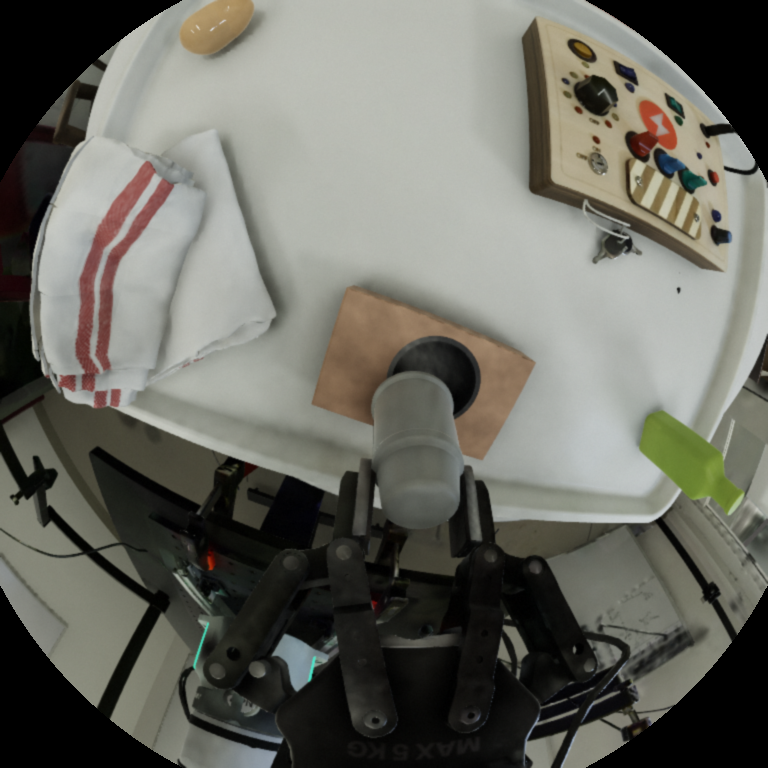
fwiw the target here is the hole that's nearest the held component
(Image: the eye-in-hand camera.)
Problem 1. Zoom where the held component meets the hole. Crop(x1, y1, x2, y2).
crop(280, 260, 530, 510)
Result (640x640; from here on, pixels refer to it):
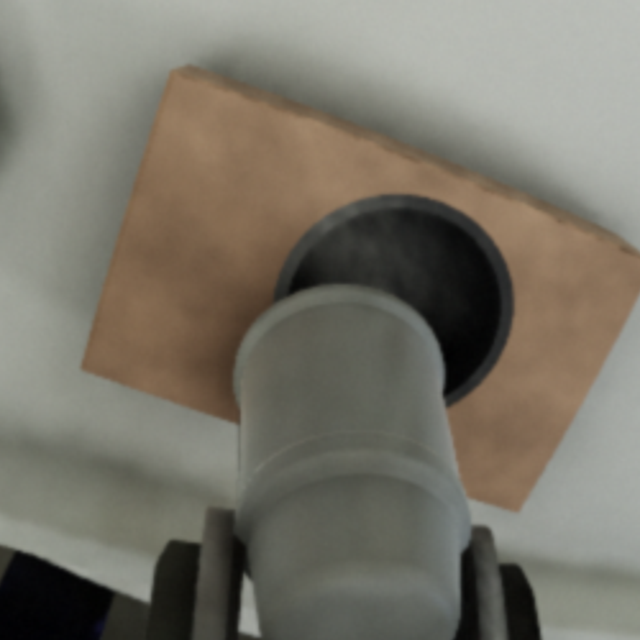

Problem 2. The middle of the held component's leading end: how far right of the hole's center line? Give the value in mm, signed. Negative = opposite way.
-14.6

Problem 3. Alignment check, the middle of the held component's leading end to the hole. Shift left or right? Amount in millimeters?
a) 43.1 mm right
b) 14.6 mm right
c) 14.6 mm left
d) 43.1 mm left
b

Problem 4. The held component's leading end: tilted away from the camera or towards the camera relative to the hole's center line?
Towards

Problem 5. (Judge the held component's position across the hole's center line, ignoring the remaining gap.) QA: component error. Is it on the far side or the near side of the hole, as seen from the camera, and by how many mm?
Far side, 8.2 mm

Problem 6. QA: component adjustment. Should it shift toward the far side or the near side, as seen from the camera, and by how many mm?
Near side, 8.2 mm

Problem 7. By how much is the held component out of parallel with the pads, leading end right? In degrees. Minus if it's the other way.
0
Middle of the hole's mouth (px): (395, 314)
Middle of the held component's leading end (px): (338, 376)
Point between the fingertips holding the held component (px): (343, 534)
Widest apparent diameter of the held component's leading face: 207 px
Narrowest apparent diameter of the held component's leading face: 175 px
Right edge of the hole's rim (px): (500, 293)
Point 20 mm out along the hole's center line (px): (406, 350)
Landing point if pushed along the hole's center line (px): (337, 359)
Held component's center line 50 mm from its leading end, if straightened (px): (350, 512)
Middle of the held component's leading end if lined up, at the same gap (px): (399, 329)
